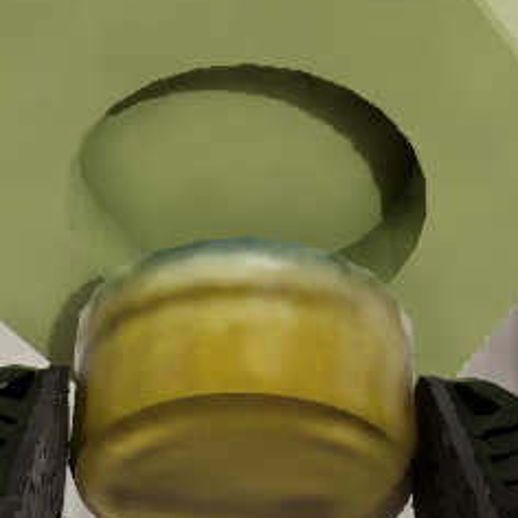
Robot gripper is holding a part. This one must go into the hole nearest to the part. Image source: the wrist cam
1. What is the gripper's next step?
Swing the part's rear end 8° toward the camera, pivoting on its leading end. Move the part 4.6 mm toward the camera. Then guide it straight in.
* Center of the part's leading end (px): [243, 342]
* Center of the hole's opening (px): [244, 209]
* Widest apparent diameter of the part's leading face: 335 px
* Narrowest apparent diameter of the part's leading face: 194 px
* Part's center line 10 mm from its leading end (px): [243, 446]
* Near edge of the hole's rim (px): [246, 63]
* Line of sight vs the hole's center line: 43°
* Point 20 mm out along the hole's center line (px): [242, 382]
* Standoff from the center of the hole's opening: 11.7 mm
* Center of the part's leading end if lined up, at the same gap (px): [243, 304]
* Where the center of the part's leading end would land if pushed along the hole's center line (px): [244, 246]
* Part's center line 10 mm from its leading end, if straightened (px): [242, 436]
